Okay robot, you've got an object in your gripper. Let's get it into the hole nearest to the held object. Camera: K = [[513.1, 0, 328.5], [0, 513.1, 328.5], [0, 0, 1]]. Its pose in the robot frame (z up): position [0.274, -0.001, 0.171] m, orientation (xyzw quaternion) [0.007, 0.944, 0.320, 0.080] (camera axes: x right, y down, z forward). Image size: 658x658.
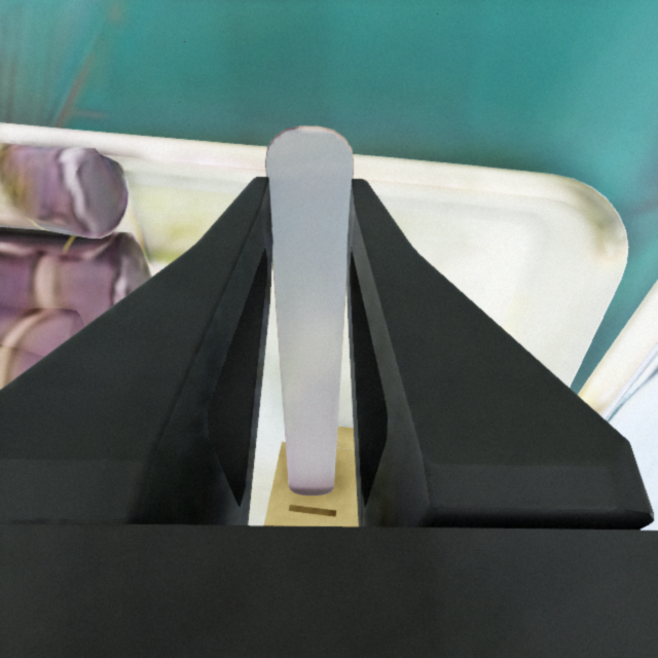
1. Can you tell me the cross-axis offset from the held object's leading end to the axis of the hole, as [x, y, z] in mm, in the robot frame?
[-1.0, 1.6, 5.4]

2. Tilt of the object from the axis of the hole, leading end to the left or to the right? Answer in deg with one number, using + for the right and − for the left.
-7

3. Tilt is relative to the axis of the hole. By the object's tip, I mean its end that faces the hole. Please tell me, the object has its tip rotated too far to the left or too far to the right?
Too far to the left.

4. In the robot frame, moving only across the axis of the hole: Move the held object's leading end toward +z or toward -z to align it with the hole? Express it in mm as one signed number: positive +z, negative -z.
5

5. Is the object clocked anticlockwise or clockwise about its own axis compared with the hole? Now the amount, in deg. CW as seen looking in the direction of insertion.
Anticlockwise, 8°

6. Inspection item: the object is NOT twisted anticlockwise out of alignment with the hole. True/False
False

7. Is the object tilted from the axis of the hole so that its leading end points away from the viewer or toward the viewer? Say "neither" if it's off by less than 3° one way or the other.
Toward

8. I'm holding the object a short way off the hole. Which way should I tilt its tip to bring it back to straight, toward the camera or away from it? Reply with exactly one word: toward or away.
away

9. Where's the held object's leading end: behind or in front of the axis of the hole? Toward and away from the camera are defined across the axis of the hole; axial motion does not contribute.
Behind

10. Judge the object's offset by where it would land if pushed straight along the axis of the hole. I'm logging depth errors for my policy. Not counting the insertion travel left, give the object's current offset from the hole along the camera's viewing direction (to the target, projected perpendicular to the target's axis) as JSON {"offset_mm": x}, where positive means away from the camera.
{"offset_mm": 6}

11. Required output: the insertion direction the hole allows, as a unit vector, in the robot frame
[0.04, 0.96, -0.28]

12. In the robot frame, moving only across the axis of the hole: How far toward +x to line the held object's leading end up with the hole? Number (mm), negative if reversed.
-1
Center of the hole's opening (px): x=312, y=510
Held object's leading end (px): x=311, y=494
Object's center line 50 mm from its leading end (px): x=311, y=423
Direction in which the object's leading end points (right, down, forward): [-0.02, 0.69, 0.72]
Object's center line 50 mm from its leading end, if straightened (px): x=297, y=441
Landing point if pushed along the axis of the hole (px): x=311, y=496
